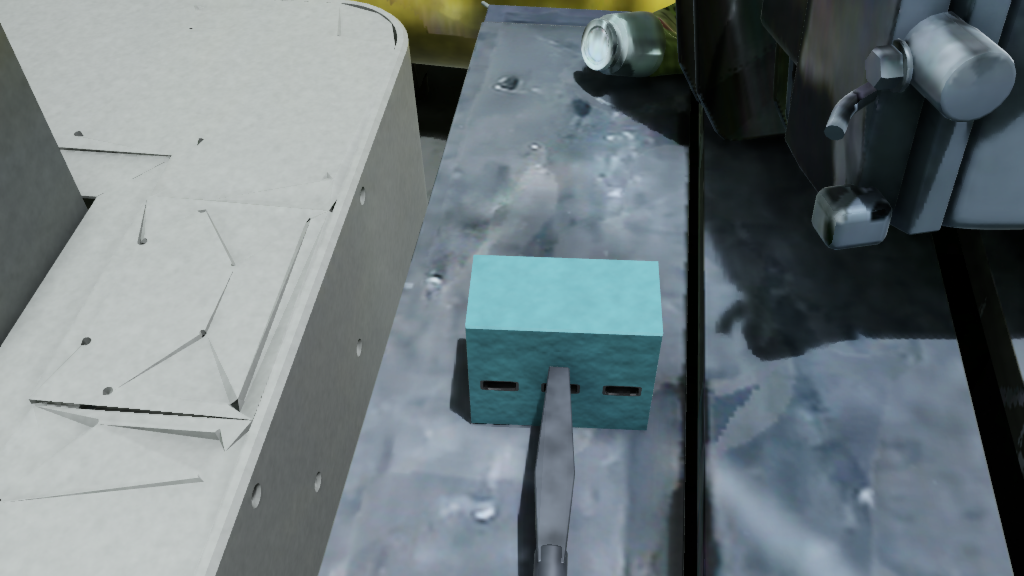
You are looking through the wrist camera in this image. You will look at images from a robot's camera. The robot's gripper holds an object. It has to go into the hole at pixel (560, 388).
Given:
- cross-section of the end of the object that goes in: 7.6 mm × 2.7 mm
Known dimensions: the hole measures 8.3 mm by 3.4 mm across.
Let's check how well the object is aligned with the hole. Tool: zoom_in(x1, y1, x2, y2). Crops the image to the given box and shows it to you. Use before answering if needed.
zoom_in(490, 310, 620, 440)
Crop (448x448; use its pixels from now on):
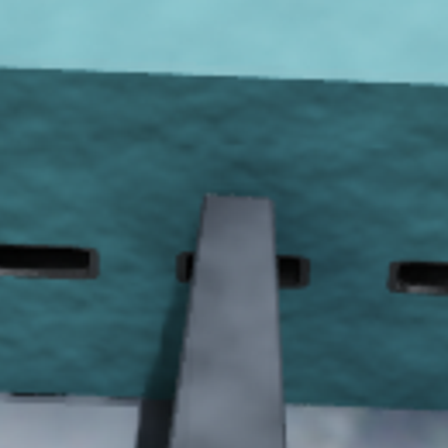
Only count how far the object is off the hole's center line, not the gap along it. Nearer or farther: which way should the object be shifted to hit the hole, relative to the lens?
Farther
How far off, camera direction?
8.6 mm too close to the camera.
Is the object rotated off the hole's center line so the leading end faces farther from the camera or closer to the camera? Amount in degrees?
1.5 degrees closer
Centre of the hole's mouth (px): (243, 270)
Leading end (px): (238, 198)
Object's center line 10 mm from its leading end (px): (233, 314)
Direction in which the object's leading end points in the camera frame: [0.07, -0.74, 0.67]
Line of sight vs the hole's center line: 52.6 degrees
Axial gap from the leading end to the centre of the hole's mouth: 0.2 mm
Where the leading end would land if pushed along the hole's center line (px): (238, 195)
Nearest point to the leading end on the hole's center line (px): (243, 272)
